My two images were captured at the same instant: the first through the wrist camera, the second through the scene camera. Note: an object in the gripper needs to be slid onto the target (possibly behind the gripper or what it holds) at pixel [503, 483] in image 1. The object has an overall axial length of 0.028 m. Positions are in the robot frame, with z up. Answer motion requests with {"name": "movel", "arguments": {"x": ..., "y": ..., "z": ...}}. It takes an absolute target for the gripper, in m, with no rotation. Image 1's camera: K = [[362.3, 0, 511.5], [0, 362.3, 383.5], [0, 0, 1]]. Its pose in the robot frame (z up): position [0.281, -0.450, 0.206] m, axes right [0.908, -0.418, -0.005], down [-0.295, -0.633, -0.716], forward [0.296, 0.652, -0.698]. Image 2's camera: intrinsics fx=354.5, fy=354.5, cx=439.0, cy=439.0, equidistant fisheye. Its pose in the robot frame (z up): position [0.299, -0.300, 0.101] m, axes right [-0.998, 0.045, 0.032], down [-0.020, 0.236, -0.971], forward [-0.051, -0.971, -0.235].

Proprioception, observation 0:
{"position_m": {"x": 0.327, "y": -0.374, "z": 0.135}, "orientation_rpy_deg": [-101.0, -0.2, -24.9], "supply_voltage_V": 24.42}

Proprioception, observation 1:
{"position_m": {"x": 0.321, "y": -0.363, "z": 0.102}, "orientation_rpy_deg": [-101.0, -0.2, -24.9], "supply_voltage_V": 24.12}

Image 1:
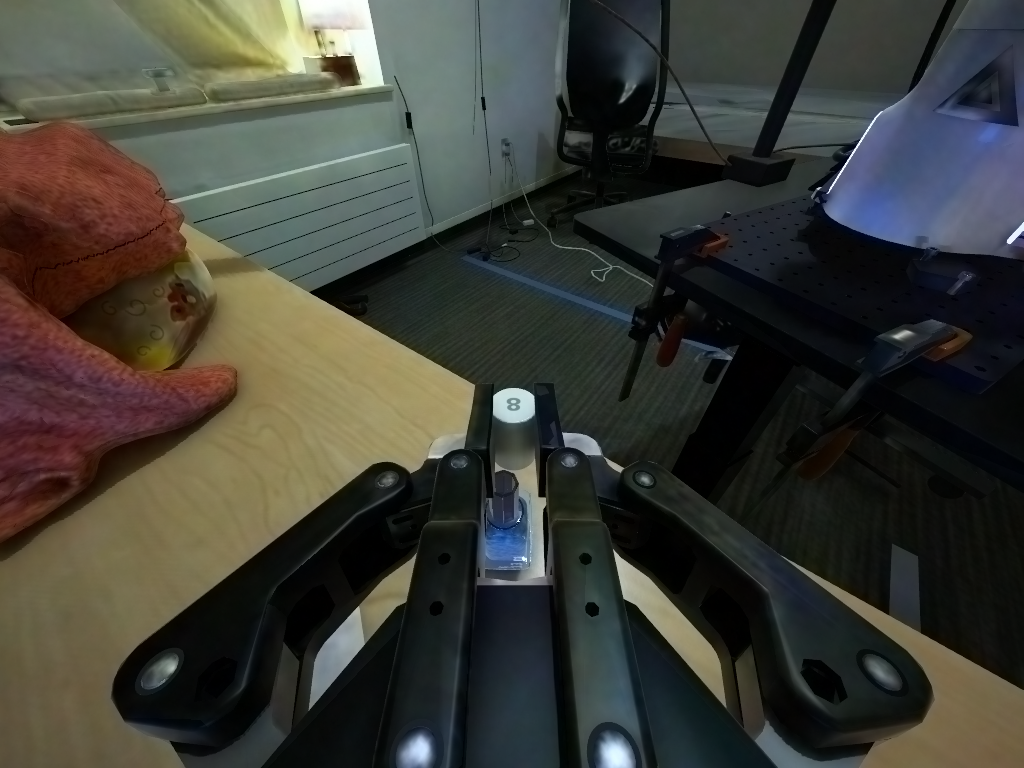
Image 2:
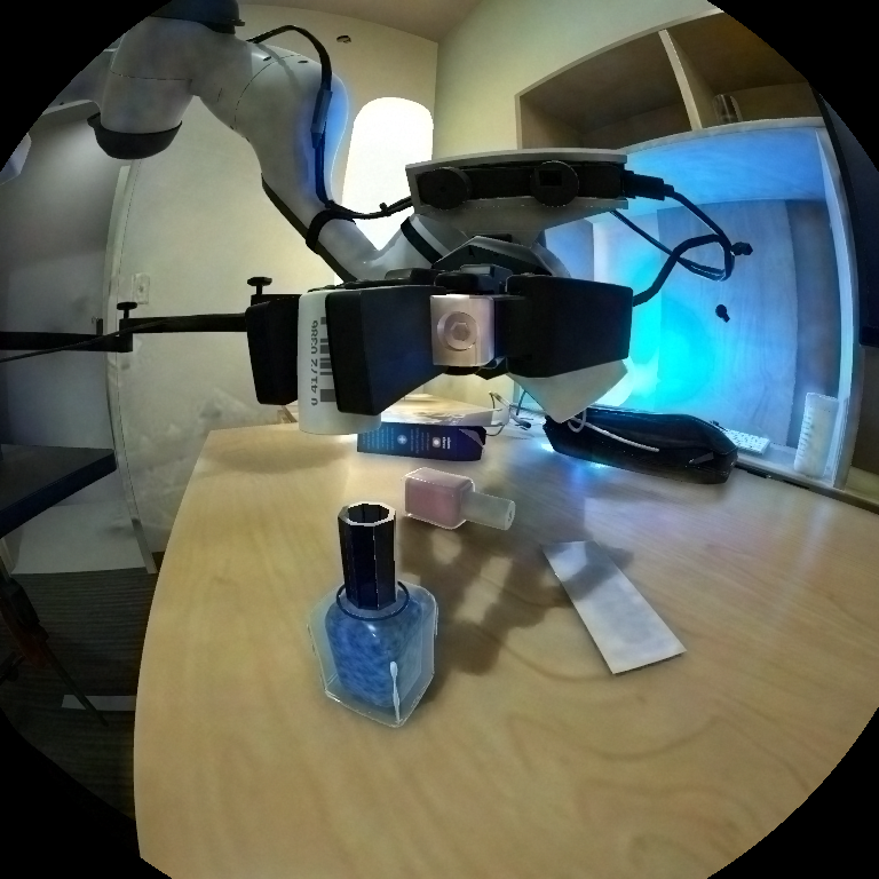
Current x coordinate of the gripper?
0.321
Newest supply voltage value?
24.12 V
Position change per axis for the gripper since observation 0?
{"x": -0.006, "y": 0.011, "z": -0.033}
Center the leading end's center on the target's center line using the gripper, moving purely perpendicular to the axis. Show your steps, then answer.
Now at {"x": 0.321, "y": -0.363, "z": 0.102}
Move by {"x": -0.005, "y": 0.000, "z": 0.000}
x: 0.321 - 0.005 = 0.316
y: -0.363 + 0.000 = -0.363
z: 0.102 + 0.000 = 0.102
Final answer: {"name": "movel", "arguments": {"x": 0.316, "y": -0.363, "z": 0.102}}
